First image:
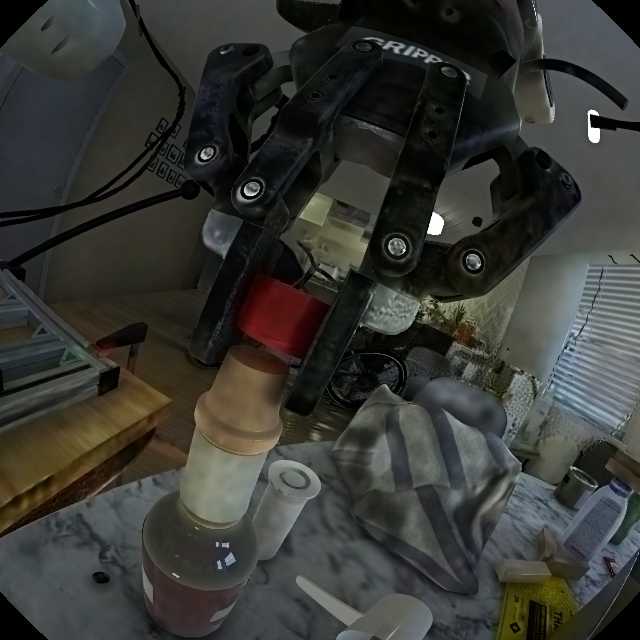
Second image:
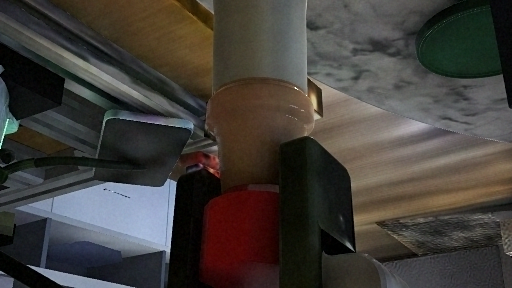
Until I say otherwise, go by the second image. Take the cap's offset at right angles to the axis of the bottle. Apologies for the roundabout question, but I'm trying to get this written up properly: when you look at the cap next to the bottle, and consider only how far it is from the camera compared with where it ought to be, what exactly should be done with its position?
Move it farther from the camera

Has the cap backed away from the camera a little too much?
No

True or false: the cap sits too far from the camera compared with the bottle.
False

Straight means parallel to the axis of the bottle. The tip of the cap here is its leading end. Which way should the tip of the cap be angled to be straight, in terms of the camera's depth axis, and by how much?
Toward the camera, 7°

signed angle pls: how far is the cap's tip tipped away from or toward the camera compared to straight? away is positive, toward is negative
+7°

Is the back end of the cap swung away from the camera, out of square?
No
